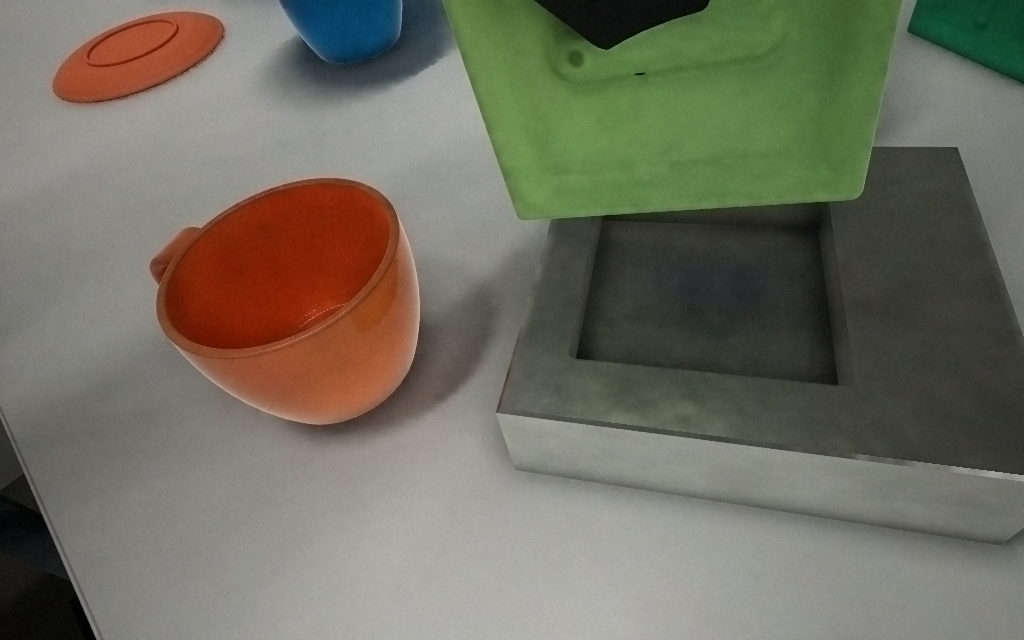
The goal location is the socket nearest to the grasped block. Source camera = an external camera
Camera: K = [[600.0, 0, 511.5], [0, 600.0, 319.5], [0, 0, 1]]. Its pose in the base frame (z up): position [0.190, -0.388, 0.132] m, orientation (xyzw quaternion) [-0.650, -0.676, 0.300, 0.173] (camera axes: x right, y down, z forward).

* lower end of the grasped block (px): (679, 119)
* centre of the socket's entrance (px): (706, 272)
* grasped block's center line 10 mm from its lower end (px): (675, 70)
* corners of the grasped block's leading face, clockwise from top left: (563, 64), (827, 23), (861, 204), (514, 225)
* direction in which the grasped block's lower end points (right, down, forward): [0.27, 0.62, 0.74]
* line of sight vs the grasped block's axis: 56°
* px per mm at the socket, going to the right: 4.6
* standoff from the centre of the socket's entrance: 0.0374 m
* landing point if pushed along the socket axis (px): (670, 259)
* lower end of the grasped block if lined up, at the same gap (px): (724, 130)
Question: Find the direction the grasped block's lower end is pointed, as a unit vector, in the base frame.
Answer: [0.00, 0.12, -0.99]
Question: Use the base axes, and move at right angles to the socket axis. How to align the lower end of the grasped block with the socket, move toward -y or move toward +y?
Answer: +y
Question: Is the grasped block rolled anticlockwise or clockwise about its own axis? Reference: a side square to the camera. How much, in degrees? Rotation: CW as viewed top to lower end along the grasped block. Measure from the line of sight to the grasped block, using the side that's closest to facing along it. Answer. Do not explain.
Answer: 5° clockwise
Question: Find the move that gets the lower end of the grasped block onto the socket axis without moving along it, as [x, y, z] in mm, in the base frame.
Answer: [4.8, 7.6, 0.0]
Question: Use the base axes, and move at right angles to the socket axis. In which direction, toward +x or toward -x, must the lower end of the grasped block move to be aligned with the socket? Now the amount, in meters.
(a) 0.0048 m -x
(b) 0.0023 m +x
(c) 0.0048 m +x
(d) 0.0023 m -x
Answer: c
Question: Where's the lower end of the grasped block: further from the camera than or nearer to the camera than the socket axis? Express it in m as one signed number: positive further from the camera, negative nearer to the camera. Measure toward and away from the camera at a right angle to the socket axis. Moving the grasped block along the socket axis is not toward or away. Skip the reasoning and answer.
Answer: 0.0036
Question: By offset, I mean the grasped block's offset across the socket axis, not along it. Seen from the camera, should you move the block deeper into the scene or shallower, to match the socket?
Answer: Shallower
